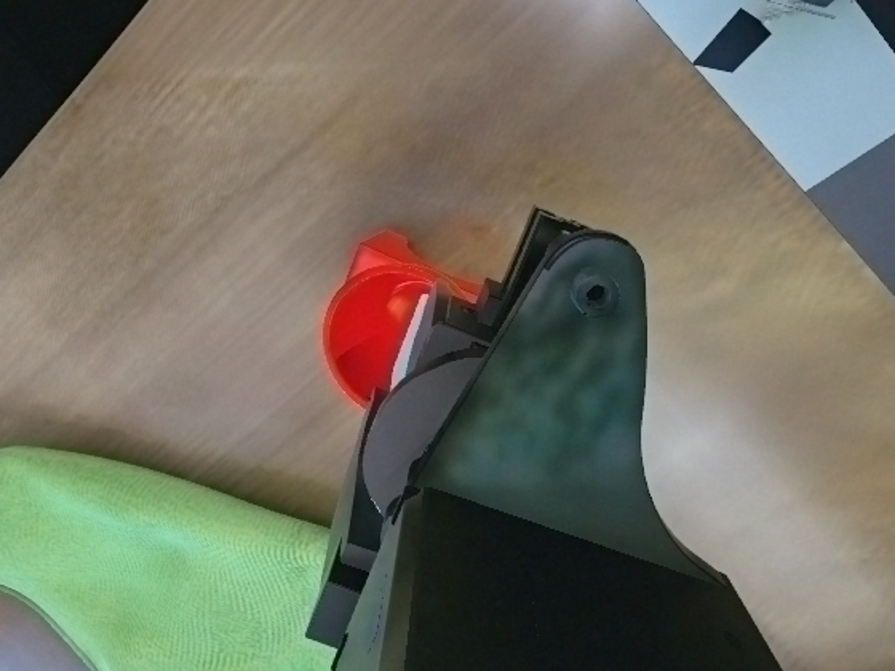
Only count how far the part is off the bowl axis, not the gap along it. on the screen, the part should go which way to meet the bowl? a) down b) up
a
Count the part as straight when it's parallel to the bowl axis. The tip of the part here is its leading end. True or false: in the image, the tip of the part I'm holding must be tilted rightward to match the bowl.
True
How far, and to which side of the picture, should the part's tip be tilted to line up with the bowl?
16° to the right
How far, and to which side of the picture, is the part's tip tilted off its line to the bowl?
16° to the left
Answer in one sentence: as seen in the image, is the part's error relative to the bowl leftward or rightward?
Its error is rightward.
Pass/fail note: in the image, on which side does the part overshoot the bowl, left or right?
Right
